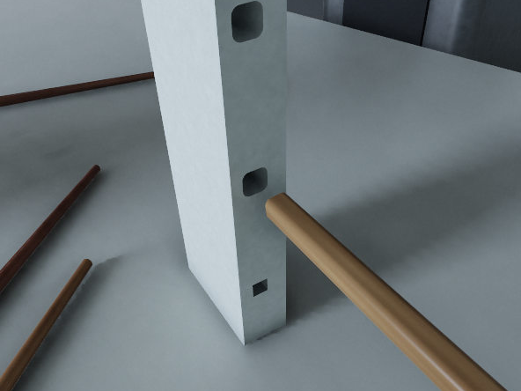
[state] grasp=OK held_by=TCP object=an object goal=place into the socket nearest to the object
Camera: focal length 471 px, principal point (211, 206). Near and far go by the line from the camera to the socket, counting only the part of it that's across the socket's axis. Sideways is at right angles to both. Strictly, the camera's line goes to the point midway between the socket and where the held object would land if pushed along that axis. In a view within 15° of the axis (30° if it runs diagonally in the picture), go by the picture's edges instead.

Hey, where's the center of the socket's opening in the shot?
(255, 182)

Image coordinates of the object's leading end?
(275, 203)

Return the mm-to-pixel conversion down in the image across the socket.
3.7

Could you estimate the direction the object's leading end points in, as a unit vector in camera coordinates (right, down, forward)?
[-0.45, -0.52, 0.72]

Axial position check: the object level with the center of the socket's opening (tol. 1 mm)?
No

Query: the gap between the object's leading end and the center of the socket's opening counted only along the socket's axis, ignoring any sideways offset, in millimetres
7.1 mm

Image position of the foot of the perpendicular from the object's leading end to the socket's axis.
(269, 195)

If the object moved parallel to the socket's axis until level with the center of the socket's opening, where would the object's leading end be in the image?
(260, 190)

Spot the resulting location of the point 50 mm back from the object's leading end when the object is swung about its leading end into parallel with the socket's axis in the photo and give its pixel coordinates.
(422, 337)

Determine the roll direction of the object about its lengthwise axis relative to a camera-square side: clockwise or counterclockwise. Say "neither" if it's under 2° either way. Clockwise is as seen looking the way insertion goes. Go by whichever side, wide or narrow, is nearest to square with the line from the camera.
Clockwise

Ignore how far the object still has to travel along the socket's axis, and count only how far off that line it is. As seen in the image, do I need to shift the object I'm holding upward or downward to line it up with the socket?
upward

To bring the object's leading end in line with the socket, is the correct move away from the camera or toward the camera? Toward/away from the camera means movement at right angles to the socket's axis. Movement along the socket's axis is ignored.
Toward

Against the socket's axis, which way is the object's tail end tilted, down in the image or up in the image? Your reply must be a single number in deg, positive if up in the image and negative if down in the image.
-1
